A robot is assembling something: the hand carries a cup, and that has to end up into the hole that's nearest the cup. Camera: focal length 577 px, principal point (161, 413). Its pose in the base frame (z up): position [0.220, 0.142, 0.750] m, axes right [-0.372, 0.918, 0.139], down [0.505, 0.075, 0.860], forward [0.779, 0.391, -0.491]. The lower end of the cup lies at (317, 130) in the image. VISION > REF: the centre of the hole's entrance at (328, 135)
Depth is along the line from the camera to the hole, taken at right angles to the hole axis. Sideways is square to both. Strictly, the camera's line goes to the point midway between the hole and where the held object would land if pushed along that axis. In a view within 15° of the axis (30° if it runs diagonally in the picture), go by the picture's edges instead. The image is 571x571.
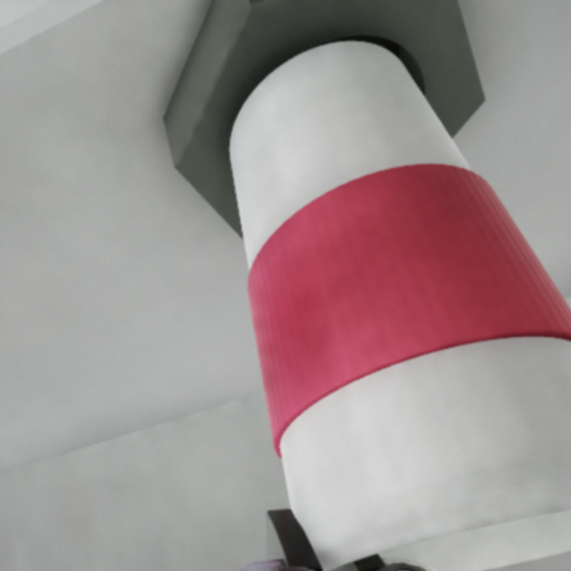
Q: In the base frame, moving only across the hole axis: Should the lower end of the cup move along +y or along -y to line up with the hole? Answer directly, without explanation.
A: +y
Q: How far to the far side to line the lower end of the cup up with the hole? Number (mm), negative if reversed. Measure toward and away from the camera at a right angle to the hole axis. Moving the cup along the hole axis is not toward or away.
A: 7
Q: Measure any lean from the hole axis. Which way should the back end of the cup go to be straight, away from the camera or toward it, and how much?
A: Toward the camera, 3.4 degrees.
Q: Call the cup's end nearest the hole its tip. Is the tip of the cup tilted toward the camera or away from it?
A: toward
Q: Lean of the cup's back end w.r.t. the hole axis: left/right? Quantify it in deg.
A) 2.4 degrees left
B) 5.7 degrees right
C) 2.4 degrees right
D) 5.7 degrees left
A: A
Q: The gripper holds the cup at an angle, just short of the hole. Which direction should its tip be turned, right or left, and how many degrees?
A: Left, 2.4 degrees
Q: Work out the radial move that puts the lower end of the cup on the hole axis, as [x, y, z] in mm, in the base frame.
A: [2.1, 7.6, 0.0]
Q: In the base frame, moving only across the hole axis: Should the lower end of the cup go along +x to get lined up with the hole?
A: yes
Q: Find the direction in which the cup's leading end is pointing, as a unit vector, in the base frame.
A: [-0.07, -0.03, -1.00]
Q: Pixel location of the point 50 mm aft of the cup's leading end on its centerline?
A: (354, 231)
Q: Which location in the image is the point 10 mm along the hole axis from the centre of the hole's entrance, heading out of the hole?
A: (335, 151)
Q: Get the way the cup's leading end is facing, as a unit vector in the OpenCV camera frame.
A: [-0.14, -0.89, 0.43]
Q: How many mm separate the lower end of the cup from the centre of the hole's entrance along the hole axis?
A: 3 mm
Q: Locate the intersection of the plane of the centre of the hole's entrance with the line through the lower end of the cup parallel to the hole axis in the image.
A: (315, 125)
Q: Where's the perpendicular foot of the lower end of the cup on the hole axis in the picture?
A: (330, 140)
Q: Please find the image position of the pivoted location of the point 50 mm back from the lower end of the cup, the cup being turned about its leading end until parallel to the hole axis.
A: (358, 223)
